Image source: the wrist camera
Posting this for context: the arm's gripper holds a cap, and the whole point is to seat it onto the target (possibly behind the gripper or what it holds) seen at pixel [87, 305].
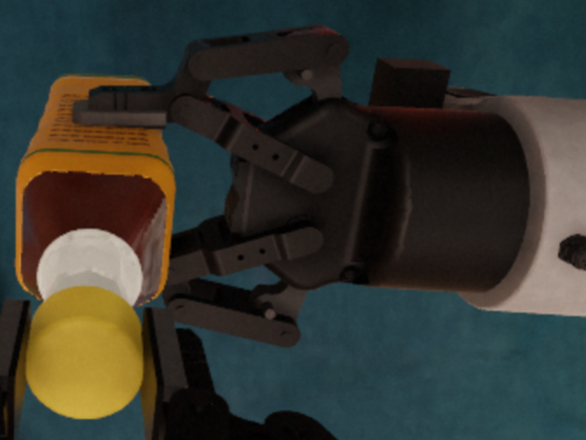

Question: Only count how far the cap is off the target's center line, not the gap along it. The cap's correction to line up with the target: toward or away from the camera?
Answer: Toward

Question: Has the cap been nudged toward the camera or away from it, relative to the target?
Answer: Away from it
